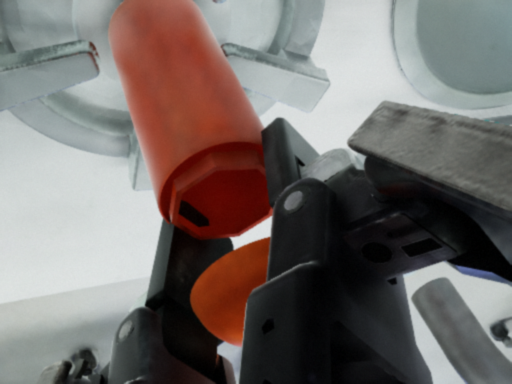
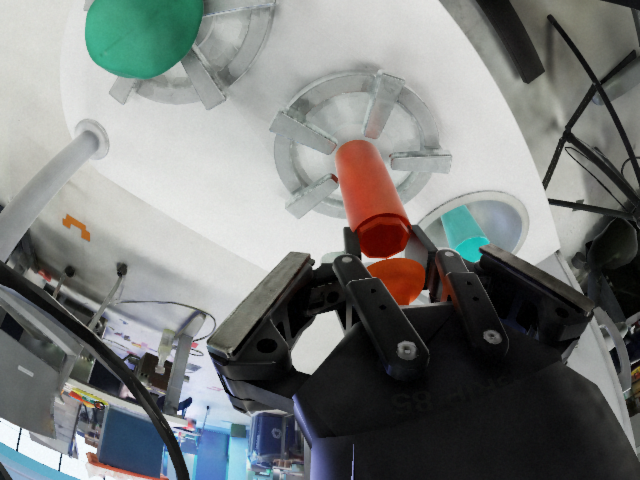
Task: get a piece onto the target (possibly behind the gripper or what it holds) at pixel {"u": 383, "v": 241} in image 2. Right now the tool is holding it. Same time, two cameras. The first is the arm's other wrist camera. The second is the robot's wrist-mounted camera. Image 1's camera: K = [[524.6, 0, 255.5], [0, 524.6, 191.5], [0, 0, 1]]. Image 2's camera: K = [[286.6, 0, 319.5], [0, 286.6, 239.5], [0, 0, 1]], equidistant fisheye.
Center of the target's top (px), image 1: (227, 204)
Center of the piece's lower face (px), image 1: (264, 279)
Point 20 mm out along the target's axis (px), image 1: (248, 269)
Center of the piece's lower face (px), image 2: (390, 279)
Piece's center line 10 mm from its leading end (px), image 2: (393, 296)
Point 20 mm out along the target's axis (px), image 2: (389, 271)
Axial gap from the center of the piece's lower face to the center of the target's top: 22.3 mm
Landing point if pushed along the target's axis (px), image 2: (384, 246)
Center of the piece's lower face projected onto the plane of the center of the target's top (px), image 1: (240, 207)
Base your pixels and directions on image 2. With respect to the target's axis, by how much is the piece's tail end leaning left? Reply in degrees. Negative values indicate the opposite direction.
1
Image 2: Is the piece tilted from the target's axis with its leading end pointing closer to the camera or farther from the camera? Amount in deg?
Closer, 1 degree
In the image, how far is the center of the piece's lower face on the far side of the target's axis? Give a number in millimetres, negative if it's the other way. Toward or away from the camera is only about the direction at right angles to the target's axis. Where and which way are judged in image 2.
3.9
